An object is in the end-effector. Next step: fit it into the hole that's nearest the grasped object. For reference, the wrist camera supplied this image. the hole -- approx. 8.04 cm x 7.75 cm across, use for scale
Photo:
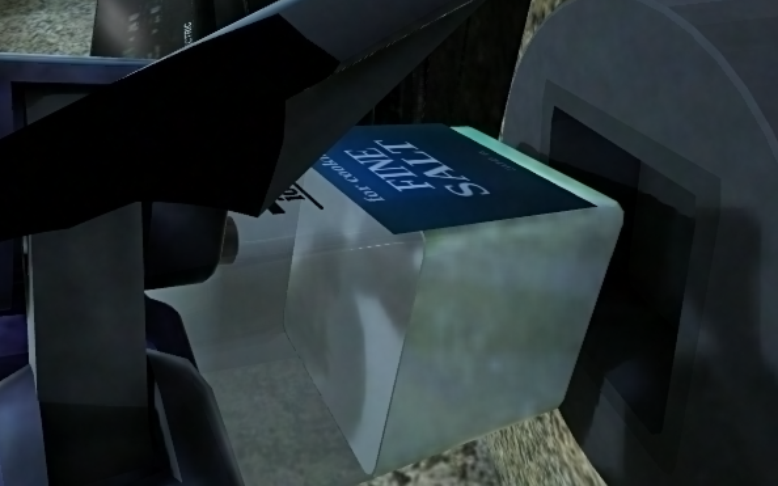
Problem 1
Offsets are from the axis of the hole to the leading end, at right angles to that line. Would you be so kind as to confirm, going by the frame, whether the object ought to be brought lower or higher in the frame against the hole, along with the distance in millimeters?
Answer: Lower, 5 mm
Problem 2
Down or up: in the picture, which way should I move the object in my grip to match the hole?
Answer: down
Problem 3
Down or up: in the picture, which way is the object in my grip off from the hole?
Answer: up
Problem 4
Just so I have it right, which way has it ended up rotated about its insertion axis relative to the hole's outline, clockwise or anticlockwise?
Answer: Clockwise
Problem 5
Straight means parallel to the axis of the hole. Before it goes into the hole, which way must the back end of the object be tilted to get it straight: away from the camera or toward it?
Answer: The back end must be tilted 24° away from the camera.
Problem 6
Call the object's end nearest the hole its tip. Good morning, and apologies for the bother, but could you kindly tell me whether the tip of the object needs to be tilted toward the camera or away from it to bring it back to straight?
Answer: Toward
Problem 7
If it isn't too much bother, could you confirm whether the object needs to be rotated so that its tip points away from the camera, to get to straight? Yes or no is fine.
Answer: No
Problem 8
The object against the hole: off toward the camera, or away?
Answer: away
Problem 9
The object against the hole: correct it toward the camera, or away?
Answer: toward the camera
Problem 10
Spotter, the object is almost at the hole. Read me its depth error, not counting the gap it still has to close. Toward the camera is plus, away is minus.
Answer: -20 mm
